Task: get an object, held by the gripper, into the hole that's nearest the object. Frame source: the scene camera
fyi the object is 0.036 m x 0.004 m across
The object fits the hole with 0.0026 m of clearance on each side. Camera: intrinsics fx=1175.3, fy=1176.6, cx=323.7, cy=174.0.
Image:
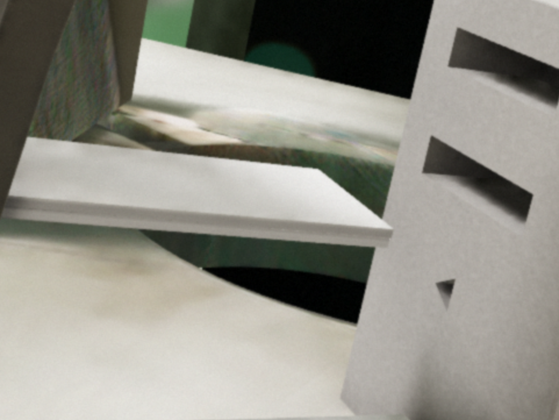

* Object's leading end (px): (351, 206)
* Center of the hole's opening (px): (473, 182)
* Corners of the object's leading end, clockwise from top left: (318, 169), (393, 229), (388, 248), (314, 186)
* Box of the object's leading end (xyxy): [314, 169, 393, 248]
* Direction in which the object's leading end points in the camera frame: [0.88, 0.10, 0.47]
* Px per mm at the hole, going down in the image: 4.6
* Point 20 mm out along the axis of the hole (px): (395, 176)
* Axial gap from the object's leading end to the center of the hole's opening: 28.9 mm
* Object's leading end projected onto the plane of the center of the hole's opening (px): (465, 213)

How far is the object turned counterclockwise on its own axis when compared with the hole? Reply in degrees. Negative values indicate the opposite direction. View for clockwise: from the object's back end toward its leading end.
-0.6

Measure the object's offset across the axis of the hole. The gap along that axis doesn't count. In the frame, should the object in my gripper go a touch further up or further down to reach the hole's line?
up

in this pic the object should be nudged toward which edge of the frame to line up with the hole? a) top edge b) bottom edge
a

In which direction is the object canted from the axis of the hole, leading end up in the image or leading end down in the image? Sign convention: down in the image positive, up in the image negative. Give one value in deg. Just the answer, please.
1.5

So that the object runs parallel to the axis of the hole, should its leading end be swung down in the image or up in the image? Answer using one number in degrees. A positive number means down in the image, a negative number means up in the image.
-1.5

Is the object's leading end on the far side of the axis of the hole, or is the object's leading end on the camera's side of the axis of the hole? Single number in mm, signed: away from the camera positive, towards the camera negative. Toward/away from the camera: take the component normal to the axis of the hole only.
2.2
